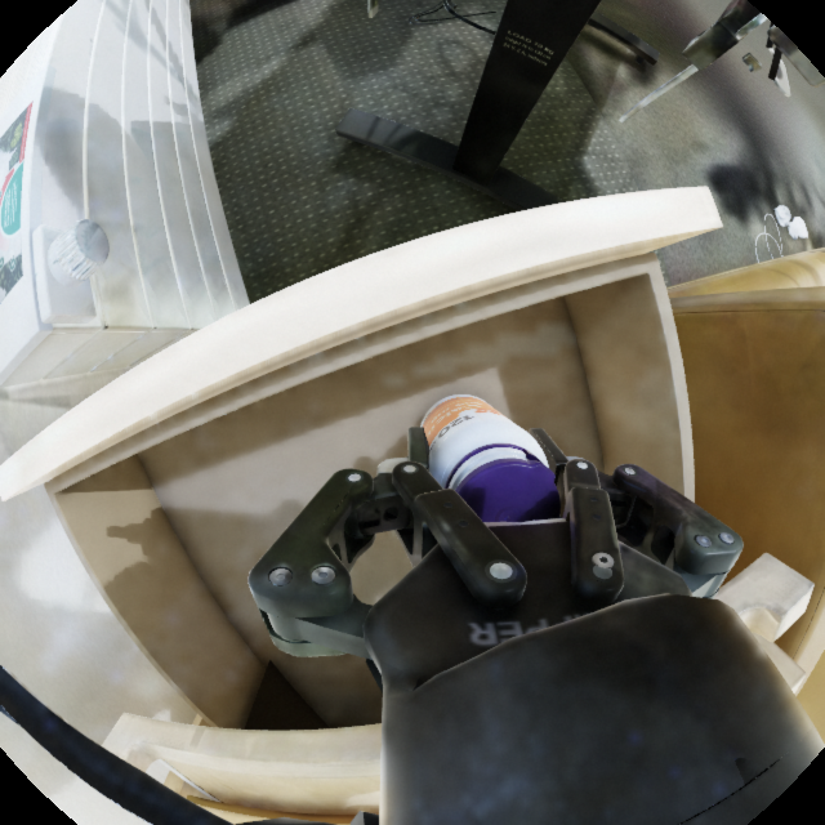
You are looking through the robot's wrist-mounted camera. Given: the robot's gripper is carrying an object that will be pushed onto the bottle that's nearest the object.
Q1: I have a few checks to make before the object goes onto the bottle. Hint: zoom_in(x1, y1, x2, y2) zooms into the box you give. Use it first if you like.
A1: zoom_in(410, 410, 580, 580)
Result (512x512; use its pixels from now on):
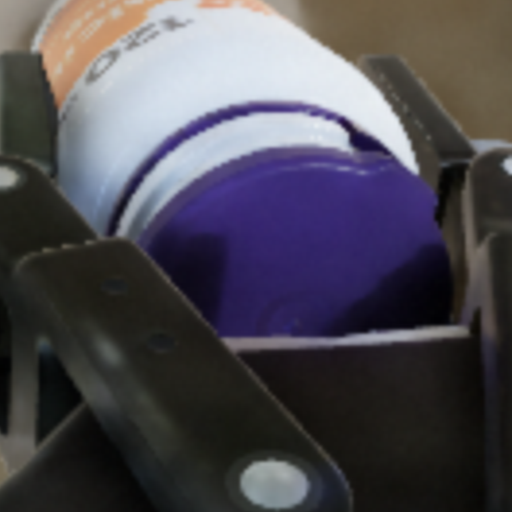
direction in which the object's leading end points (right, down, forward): [-0.04, -0.17, 0.98]
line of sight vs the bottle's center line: 30°
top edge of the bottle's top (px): (293, 142)
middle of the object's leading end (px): (286, 304)
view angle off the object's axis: 31°
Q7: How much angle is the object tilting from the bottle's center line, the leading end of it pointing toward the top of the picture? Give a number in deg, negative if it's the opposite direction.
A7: 0
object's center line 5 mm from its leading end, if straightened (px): (298, 324)
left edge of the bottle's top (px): (127, 297)
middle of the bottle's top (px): (281, 290)
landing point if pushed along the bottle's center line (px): (280, 294)
